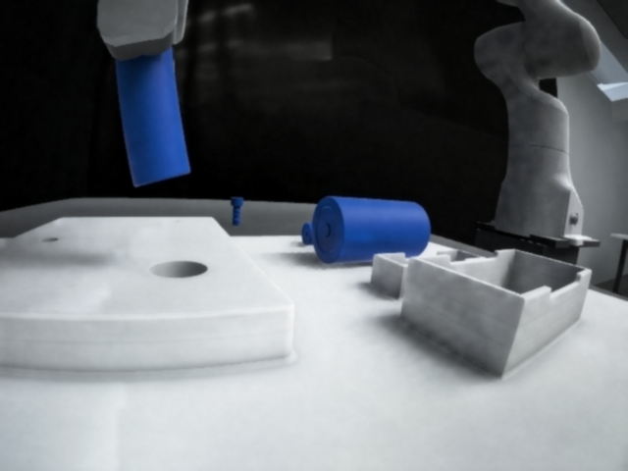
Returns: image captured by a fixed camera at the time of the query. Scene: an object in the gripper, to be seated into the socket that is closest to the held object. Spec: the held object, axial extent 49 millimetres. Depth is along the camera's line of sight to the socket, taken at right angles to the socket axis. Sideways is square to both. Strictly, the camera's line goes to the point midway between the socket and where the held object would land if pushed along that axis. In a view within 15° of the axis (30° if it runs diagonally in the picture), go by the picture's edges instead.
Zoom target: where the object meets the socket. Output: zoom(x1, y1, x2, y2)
zoom(30, 0, 330, 300)
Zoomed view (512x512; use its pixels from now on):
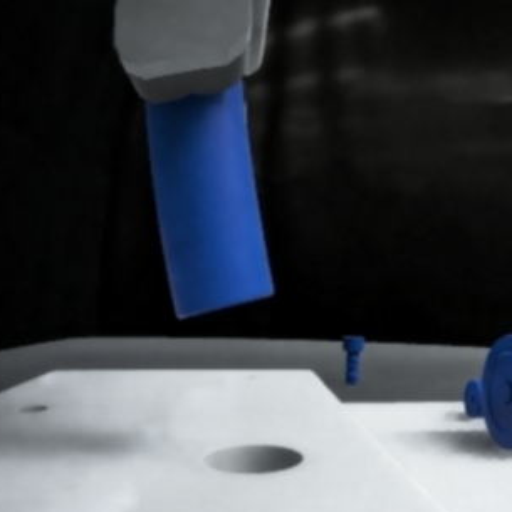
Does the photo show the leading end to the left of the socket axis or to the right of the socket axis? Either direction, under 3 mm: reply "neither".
Left
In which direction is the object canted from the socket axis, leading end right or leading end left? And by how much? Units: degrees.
Right, 15°
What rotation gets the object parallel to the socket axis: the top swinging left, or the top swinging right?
Right
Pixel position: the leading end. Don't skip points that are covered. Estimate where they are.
(225, 306)
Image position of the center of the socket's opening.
(252, 457)
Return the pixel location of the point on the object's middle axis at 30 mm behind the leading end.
(196, 126)
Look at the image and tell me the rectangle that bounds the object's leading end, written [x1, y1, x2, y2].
[177, 294, 274, 319]
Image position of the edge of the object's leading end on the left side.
(177, 319)
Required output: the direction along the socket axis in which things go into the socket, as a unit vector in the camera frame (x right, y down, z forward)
[-0.07, 0.98, 0.17]
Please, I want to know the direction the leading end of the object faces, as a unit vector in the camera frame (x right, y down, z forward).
[0.16, 0.95, 0.28]
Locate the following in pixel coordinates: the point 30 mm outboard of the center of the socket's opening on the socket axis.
(255, 272)
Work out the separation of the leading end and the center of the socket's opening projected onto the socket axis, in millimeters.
24.4 mm
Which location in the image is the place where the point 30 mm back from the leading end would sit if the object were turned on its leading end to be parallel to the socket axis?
(244, 123)
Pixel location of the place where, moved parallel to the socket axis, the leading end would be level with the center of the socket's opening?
(226, 458)
